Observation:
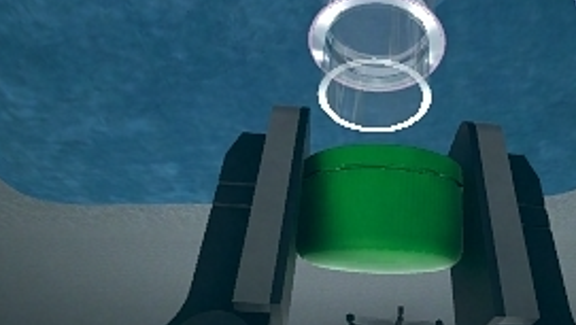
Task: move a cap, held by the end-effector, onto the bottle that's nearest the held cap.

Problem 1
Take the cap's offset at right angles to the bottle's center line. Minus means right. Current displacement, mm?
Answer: -2.0 mm
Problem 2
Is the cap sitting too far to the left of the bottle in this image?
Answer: No
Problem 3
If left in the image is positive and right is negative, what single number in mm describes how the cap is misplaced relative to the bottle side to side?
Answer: -2.0 mm
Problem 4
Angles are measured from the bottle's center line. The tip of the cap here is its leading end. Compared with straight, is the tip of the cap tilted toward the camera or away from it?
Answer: The tip is tilted 15° toward the camera.
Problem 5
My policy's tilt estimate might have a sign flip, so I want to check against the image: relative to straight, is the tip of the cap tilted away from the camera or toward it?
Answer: The tip is tilted toward the camera.
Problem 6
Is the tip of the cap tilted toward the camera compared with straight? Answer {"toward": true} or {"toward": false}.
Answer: {"toward": true}
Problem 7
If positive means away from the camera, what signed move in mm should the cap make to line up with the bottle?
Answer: +1.6 mm
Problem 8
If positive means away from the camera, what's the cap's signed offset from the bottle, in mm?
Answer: -1.6 mm
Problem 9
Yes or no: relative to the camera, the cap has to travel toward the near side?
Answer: No
